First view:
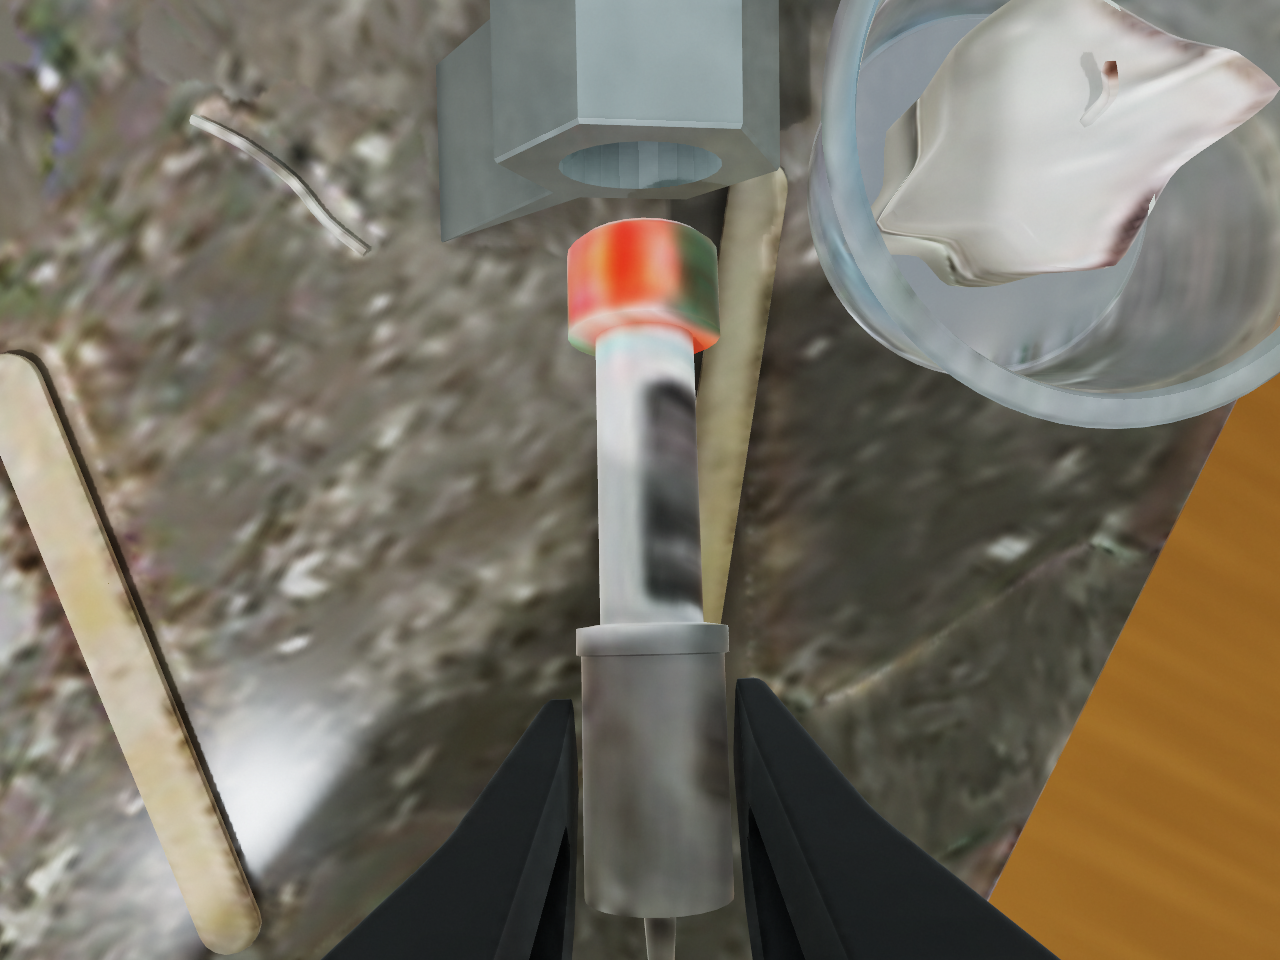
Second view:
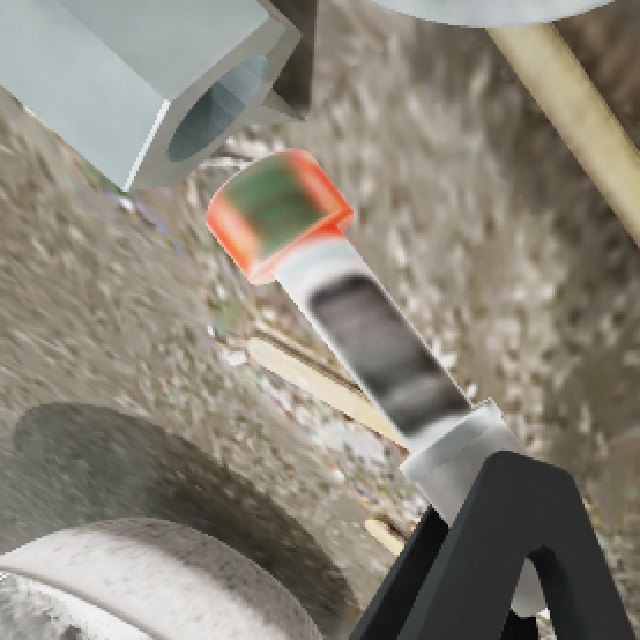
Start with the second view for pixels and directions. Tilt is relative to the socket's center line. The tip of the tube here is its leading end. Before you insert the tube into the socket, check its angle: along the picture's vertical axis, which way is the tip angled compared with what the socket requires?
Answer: Up
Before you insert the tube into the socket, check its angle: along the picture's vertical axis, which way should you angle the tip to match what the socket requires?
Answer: Down
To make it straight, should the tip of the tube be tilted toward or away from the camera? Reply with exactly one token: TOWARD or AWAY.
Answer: TOWARD
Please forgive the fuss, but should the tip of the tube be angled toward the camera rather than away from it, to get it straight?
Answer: Yes
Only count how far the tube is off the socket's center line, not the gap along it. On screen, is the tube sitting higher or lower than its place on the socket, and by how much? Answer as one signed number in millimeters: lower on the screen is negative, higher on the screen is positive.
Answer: -4.8 mm
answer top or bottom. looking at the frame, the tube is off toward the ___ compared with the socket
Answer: bottom
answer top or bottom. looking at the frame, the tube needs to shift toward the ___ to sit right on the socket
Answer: top
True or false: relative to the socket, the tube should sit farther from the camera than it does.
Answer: True
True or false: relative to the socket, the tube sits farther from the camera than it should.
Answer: False
